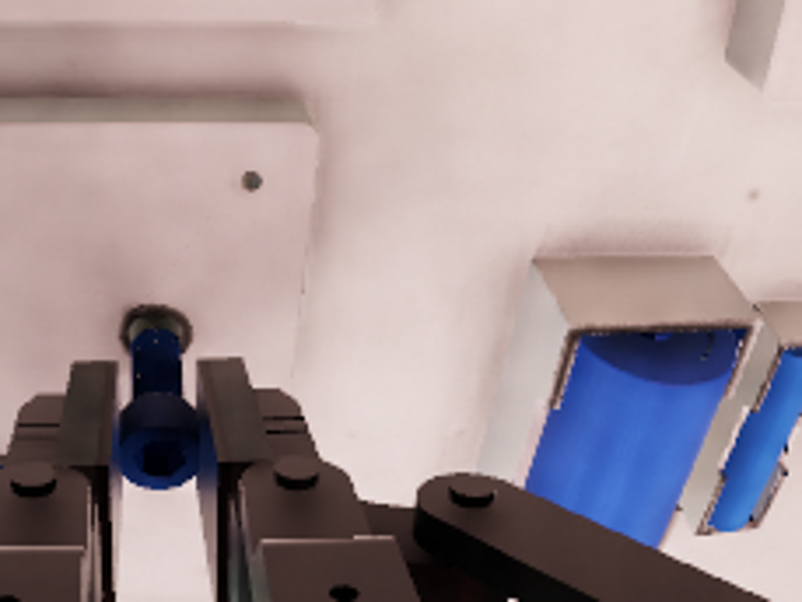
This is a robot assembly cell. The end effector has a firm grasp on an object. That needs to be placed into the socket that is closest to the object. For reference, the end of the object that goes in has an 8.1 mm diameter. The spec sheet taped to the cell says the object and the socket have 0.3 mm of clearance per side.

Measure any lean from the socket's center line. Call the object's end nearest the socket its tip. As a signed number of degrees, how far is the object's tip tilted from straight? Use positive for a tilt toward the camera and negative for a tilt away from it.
-2°
